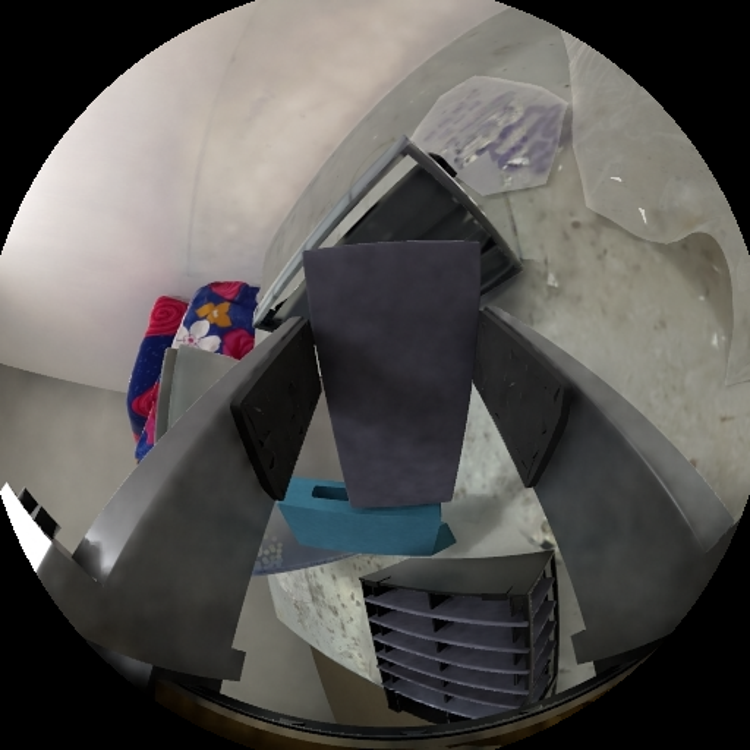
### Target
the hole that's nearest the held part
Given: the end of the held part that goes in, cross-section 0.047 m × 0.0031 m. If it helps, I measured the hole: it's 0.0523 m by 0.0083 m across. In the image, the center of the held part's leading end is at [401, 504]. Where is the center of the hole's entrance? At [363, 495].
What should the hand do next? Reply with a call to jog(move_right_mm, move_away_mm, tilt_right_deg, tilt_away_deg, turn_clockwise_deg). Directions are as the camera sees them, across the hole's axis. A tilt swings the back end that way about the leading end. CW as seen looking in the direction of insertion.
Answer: jog(-17.9, 9.3, 1, 1, 6)
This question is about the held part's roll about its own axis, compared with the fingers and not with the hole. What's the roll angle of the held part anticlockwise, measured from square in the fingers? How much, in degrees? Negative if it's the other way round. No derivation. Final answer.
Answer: +1
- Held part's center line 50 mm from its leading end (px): [400, 422]
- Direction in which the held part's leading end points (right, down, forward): [0.07, 0.87, 0.49]
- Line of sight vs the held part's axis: 33°
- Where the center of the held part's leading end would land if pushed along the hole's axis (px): [401, 508]
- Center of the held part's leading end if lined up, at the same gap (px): [362, 491]
